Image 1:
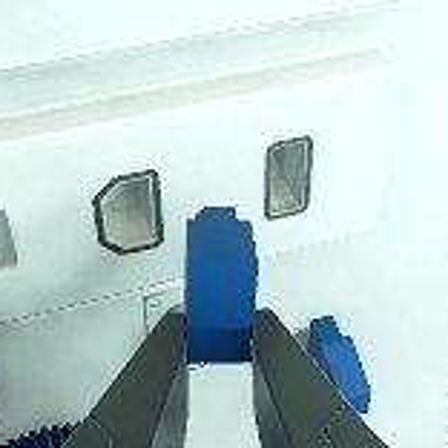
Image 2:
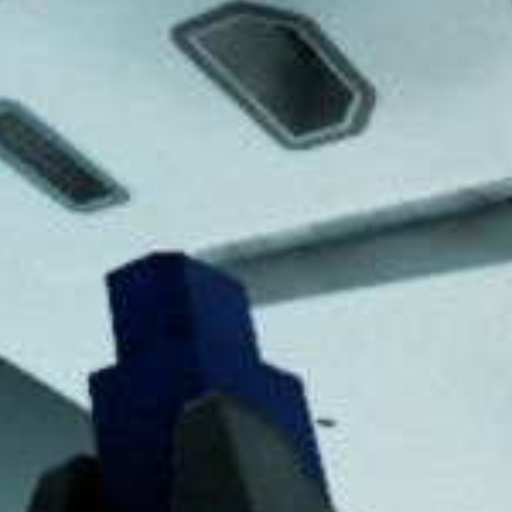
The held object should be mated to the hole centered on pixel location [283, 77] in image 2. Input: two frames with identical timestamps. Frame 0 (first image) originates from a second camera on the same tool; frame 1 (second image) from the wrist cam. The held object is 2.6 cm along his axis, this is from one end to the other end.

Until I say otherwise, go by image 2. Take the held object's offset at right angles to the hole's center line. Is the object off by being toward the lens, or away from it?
Away from the lens, 13.0 mm.

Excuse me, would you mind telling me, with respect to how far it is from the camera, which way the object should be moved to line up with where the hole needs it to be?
Nearer the camera

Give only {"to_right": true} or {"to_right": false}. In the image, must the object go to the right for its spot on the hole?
{"to_right": true}

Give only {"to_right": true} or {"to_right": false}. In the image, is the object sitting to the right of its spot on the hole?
{"to_right": false}

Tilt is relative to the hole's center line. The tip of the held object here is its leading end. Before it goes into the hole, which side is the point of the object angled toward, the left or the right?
It's angled toward the left.

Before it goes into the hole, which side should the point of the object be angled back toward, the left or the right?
It should be angled back toward the right.

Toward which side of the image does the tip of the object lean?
Left
